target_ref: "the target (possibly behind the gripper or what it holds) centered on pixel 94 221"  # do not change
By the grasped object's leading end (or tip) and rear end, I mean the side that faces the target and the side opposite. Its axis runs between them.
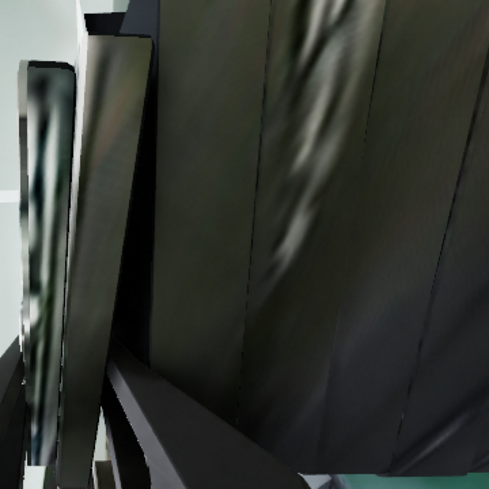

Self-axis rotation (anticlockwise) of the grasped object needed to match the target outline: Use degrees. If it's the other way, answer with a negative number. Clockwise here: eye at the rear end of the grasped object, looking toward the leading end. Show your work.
Across its leading end, its midline runs from [72, 308] to [85, 106]
Matched to the target, that would run from [73, 321] to [82, 113]
So it's rolled about 15° clockwise
So: 15
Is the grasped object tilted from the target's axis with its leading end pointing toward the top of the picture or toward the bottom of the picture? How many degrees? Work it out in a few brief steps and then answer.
Leading end at [77, 223]
20 mm back along its center line: [51, 223]
If it were straight, that would be at [51, 224]
The difference has a component of 1.6 px toward the top of the picture
At about 1.34 px/mm, that's 1.6 / 1.34 = 1.2 mm
Its rear end leans asin(1.2 / 20) = 3° that way, so its leading end points toward the bottom of the picture
So: 3° down
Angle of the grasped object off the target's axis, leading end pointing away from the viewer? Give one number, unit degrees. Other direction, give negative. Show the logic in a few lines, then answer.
If it were straight, the grasped object would be seen about 87° from end-on
It's seen about 84° from end-on
Its rear end leans 87 - 84 = 3° toward the viewer, so its leading end points away from the viewer
So: 3
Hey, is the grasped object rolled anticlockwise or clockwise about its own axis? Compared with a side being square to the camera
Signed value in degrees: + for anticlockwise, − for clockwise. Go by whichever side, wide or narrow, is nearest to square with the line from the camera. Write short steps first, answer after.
Across its leading end, its midline runs from [72, 308] to [85, 106]
Square to the camera, that would run from [74, 324] to [81, 116]
So it's rolled about 18° clockwise
So: -18
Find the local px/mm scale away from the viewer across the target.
0.2
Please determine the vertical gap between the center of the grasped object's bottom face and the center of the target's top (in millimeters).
13.0
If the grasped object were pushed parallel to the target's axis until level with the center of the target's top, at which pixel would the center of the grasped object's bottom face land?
[95, 223]
